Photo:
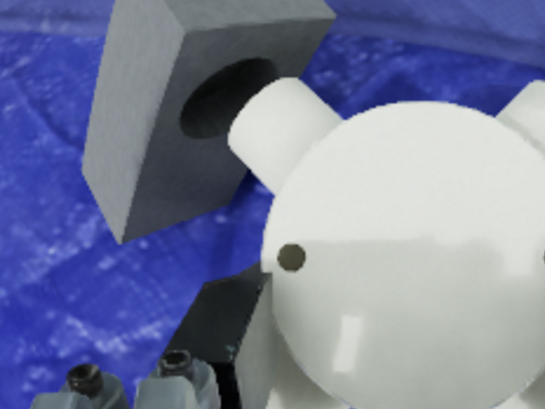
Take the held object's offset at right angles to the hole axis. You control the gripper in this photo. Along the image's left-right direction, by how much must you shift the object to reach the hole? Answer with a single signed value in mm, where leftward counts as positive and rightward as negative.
+5.2 mm
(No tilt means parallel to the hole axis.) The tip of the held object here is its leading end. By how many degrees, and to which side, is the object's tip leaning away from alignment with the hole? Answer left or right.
9 degrees, left
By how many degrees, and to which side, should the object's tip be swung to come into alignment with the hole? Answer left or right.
9 degrees, right
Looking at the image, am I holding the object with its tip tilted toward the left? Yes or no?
Yes
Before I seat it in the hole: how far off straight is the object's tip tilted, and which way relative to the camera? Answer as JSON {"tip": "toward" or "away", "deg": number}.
{"tip": "toward", "deg": 4}
